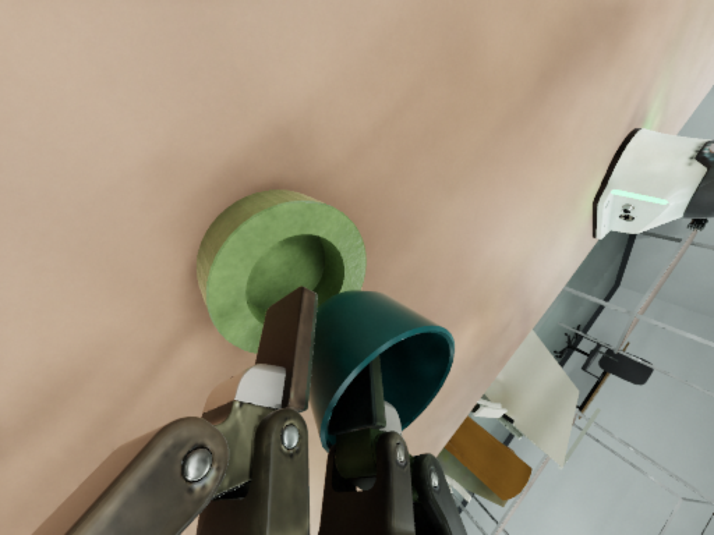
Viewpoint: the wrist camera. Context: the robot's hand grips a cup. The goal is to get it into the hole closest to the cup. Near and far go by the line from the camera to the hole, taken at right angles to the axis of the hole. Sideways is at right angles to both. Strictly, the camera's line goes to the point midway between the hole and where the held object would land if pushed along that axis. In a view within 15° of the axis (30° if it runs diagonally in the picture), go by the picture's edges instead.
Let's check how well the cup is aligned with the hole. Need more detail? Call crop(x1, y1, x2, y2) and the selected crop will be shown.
crop(160, 170, 440, 450)
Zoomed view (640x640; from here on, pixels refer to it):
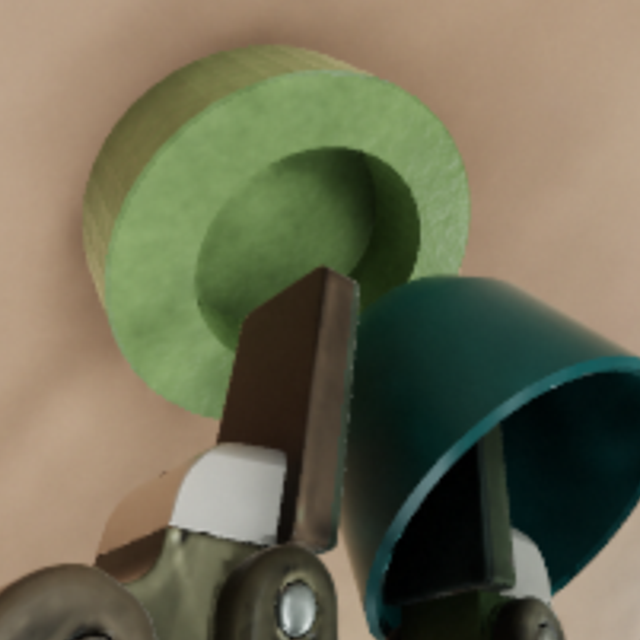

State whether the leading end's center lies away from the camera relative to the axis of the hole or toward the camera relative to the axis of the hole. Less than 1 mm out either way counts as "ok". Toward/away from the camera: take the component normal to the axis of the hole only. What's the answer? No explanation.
away

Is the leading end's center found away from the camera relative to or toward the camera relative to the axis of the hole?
away
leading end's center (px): (416, 359)
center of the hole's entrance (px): (320, 262)
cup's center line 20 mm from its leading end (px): (463, 418)
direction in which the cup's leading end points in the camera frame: [-0.52, -0.43, 0.74]
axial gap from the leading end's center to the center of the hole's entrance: 34.1 mm
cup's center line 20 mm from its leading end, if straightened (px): (469, 413)
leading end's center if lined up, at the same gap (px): (388, 331)
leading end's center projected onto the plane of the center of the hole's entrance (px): (346, 289)
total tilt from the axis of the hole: 5 degrees
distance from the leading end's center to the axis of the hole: 12.7 mm
